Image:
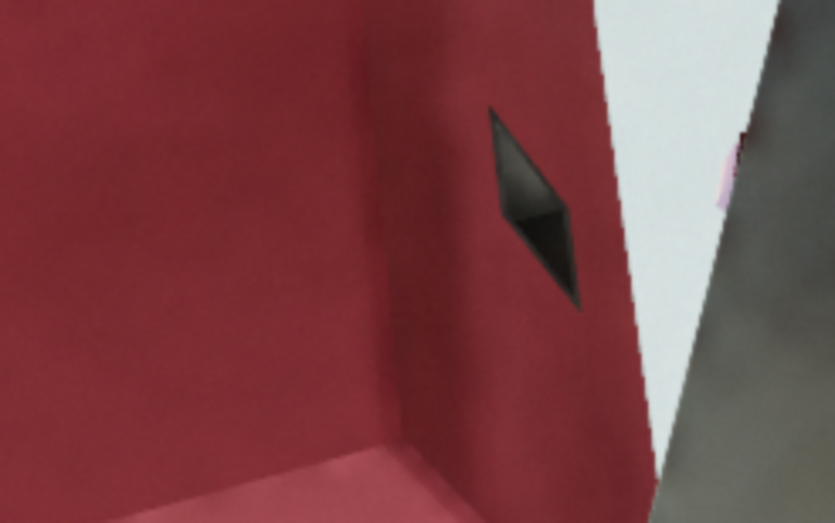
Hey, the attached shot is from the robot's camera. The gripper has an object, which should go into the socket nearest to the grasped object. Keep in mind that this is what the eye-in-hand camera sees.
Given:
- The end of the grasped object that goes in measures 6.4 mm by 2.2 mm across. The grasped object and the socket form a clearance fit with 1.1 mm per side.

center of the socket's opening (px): [535, 210]
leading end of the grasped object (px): [739, 204]
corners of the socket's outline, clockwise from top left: [497, 123], [562, 208], [573, 296], [507, 213]
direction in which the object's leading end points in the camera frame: [-0.86, 0.28, 0.42]
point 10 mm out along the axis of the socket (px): [755, 149]
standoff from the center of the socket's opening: 8.7 mm
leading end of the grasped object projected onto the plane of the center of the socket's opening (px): [548, 258]

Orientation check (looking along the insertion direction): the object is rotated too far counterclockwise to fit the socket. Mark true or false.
False

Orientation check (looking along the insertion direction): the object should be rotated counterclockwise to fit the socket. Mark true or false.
True

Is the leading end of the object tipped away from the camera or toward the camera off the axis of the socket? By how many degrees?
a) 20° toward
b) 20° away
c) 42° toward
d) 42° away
b

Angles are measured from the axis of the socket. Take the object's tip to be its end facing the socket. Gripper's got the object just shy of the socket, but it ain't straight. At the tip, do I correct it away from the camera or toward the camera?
Toward
